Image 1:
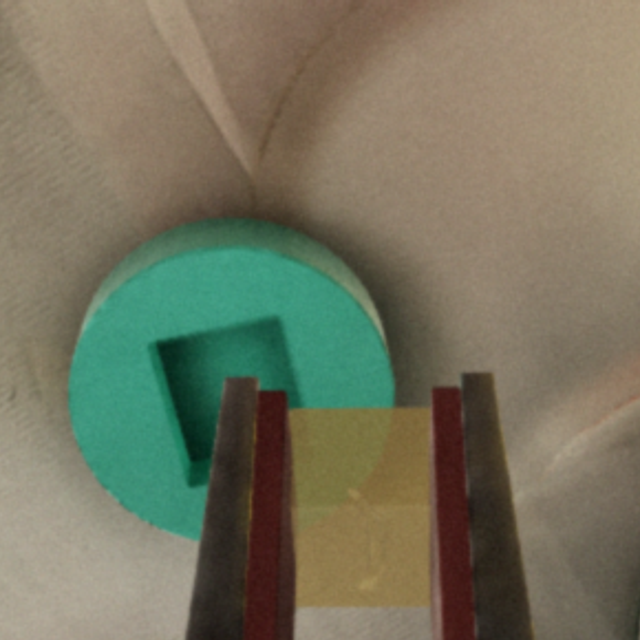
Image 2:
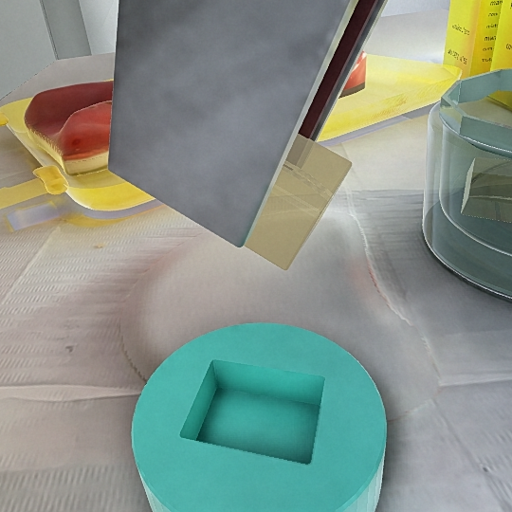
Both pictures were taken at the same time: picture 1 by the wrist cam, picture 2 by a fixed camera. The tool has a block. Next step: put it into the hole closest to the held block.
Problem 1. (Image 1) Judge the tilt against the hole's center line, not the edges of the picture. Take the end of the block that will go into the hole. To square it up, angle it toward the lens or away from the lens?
Away from the lens
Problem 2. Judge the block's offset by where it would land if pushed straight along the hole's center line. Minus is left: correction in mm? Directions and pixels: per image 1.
-15.9 mm
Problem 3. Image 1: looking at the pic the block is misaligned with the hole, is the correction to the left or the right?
to the left
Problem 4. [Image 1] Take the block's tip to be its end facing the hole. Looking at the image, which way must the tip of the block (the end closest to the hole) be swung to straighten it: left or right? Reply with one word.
left
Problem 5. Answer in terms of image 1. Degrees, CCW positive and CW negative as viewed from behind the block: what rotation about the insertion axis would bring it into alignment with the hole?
11°
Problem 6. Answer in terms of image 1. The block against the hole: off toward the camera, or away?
toward the camera
